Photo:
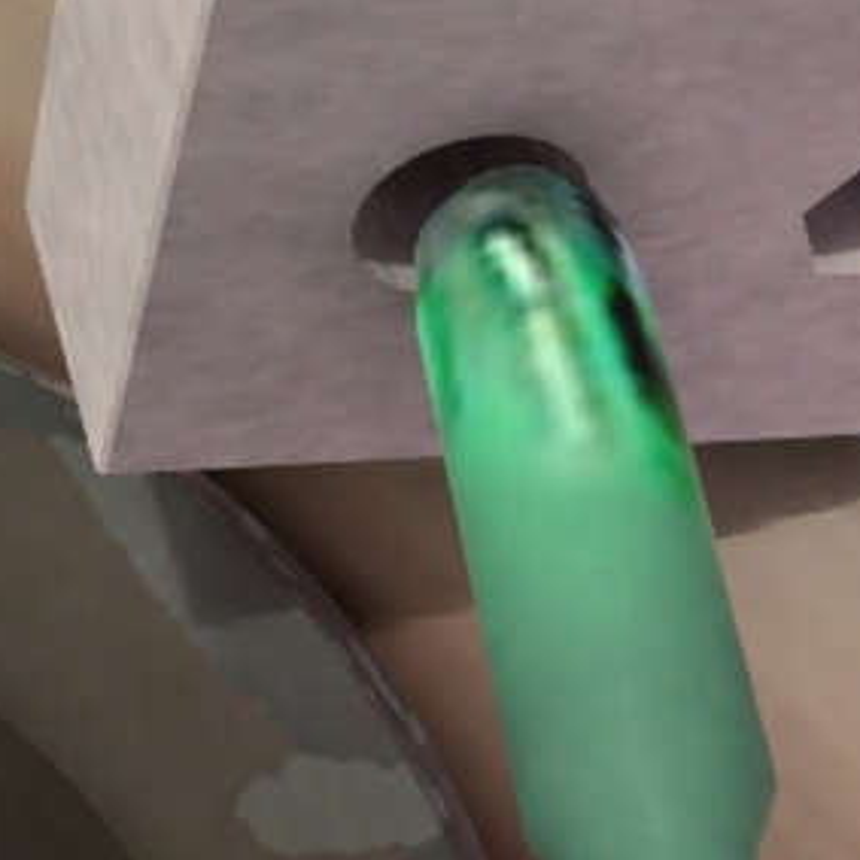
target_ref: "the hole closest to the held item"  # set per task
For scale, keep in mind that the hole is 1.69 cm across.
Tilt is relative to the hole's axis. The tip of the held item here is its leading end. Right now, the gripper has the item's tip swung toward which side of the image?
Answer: Right
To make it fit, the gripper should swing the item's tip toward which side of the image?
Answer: Left
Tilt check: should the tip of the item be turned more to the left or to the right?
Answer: left
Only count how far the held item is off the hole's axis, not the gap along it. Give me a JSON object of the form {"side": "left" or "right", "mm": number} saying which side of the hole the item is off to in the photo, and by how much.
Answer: {"side": "right", "mm": 3}
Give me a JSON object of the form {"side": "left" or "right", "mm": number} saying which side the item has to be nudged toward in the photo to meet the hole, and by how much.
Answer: {"side": "left", "mm": 3}
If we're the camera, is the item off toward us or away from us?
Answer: toward us
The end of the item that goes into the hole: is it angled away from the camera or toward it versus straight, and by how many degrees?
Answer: Away from the camera, 9°
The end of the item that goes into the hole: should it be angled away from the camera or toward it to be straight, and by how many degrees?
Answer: Toward the camera, 9°
